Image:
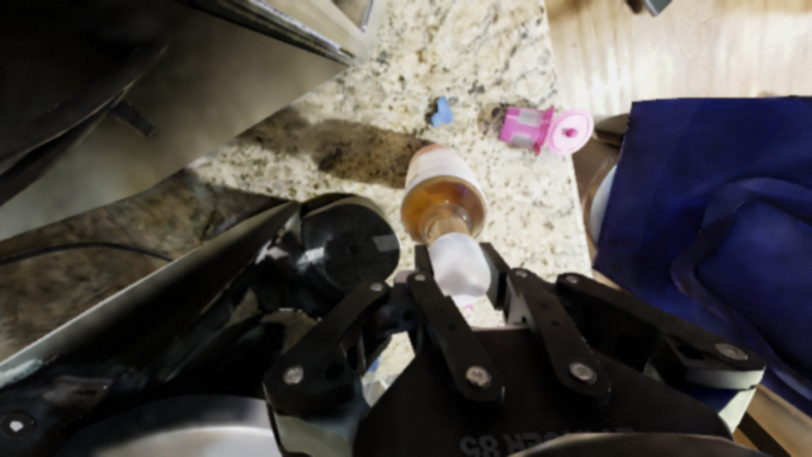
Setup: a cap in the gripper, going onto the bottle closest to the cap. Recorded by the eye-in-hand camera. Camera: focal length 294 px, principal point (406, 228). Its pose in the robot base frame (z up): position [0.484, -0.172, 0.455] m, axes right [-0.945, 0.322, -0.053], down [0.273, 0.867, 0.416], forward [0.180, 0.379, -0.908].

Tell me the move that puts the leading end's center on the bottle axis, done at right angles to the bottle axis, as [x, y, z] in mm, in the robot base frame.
[0.1, -0.4, 0.0]

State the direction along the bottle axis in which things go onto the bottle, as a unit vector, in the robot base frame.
[0.00, 0.00, -1.00]

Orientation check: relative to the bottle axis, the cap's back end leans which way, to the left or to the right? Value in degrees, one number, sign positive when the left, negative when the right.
-2

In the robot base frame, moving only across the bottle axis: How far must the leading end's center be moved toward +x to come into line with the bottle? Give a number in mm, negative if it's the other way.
+0.1

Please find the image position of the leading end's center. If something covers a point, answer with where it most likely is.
(454, 258)

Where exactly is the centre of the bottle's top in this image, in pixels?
(452, 251)

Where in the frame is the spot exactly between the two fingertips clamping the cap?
(450, 258)

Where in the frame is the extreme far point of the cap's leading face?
(458, 281)

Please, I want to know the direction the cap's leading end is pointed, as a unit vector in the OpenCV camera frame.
[0.04, -0.37, 0.93]

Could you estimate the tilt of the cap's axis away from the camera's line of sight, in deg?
28 deg

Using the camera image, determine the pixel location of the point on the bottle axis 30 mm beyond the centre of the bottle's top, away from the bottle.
(458, 280)

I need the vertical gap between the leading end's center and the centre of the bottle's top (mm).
7.4 mm

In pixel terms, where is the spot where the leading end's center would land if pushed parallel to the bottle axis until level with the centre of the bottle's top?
(452, 251)

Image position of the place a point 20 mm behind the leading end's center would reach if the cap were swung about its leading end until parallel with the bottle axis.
(457, 278)
